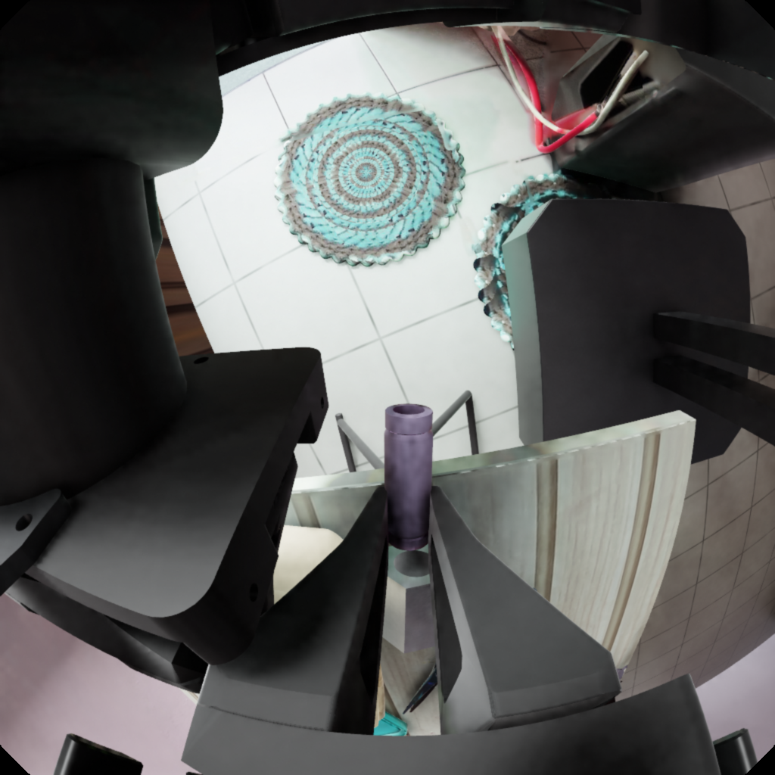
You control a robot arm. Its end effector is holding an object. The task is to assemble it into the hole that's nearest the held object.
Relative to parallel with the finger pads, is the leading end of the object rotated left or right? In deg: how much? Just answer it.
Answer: 0°
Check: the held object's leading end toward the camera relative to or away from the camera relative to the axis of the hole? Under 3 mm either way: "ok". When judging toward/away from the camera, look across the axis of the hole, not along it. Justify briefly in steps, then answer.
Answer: Leading end at (408, 539), hole at (414, 562)
Gap along the axis ≈ 15.3 mm
Pushed straight in, it lands at (407, 572)
Its miss has a component of 9.5 px toward the camera
Scale that way ≈ 1.9 px/mm
Offset = 9.5 / 1.9 = 5.0 mm
So: Toward
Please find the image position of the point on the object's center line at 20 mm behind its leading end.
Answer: (408, 486)
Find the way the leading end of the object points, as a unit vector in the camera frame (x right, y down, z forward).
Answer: [0.02, 0.97, 0.25]
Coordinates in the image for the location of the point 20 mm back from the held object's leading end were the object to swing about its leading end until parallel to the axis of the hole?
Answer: (409, 486)
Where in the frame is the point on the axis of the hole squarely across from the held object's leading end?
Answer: (416, 529)
